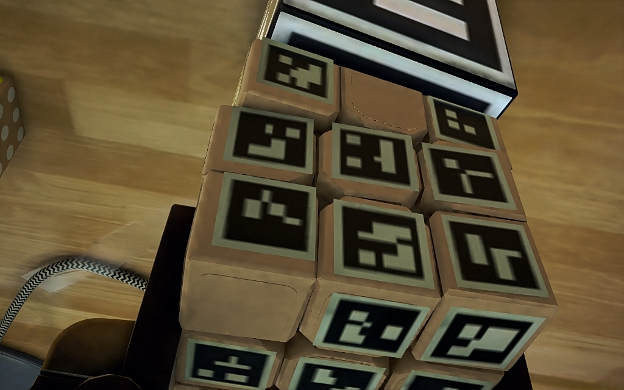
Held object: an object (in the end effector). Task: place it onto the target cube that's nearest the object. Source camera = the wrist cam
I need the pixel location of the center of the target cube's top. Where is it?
[352, 141]

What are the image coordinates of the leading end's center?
[337, 168]

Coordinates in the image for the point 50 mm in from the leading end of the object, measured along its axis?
[329, 350]

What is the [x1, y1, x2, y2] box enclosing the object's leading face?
[200, 31, 504, 264]

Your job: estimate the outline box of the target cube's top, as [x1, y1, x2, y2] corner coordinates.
[215, 2, 521, 236]

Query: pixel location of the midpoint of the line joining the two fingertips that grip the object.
[334, 254]

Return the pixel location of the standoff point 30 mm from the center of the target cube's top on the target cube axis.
[346, 237]

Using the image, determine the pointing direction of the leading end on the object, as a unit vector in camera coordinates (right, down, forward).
[0.06, -0.70, 0.71]

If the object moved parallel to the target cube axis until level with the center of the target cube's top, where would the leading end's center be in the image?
[338, 151]

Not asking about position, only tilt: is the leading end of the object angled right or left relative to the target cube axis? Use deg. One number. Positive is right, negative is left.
-2

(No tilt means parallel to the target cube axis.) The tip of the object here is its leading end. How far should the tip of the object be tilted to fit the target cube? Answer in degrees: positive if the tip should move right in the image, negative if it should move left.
+2°

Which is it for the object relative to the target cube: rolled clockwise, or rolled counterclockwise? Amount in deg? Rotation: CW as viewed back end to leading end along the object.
counterclockwise, 1°

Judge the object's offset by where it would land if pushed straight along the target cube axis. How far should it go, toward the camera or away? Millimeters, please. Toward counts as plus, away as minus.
+4 mm

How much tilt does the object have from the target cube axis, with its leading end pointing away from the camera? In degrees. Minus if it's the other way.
4

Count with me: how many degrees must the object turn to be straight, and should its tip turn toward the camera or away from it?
4 degrees, toward the camera.
